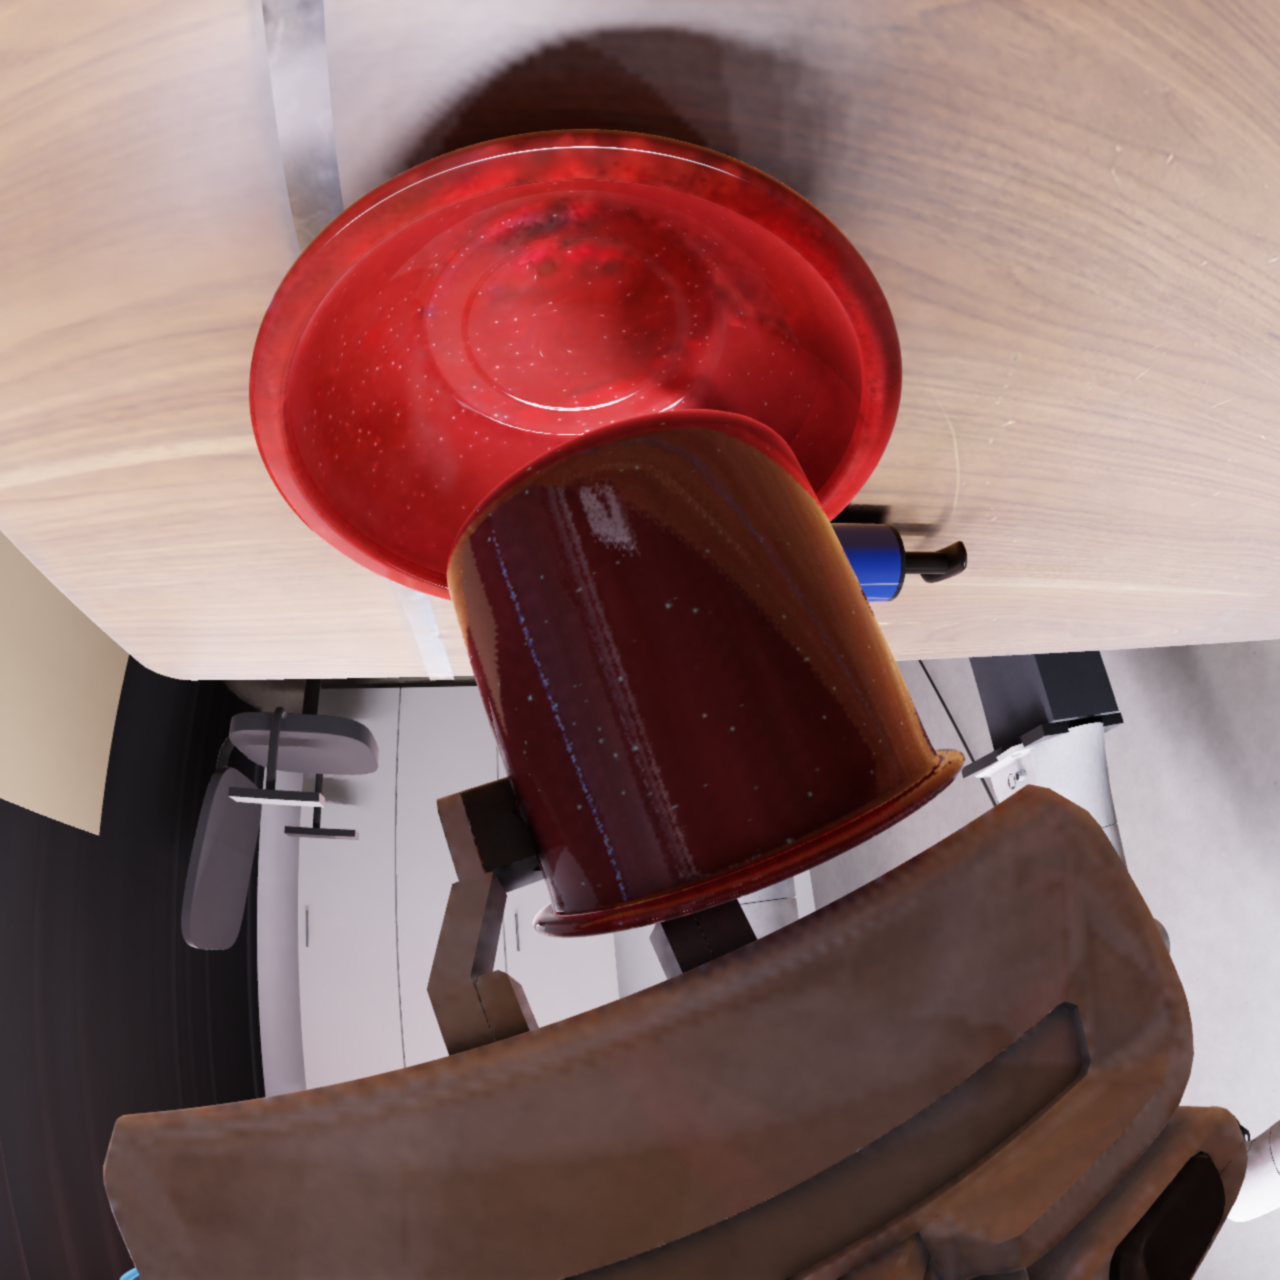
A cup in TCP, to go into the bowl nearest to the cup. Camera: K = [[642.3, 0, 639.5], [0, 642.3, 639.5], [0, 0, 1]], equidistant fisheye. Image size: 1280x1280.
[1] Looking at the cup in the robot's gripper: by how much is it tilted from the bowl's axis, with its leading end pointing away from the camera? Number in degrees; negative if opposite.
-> -10.8
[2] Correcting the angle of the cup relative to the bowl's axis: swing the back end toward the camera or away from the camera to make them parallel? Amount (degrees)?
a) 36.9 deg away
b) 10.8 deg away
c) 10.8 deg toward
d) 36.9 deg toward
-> c
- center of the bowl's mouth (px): (578, 458)
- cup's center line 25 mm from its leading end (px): (655, 607)
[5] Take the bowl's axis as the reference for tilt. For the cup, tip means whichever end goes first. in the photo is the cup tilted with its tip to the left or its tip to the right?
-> left
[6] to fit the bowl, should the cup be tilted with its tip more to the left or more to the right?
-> right
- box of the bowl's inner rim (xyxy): [280, 179, 870, 603]
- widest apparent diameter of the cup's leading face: 329 px
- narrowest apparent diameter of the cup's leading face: 144 px
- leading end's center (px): (615, 509)
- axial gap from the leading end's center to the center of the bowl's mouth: 18 mm
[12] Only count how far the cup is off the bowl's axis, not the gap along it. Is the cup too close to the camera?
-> Yes.
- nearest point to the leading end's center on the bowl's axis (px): (581, 516)
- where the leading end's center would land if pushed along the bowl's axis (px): (610, 451)
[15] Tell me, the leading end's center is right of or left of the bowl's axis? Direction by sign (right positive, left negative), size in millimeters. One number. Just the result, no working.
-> +8
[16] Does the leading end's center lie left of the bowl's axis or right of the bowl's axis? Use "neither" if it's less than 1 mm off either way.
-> right
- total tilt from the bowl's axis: 19.1 deg
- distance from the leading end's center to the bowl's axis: 8 mm
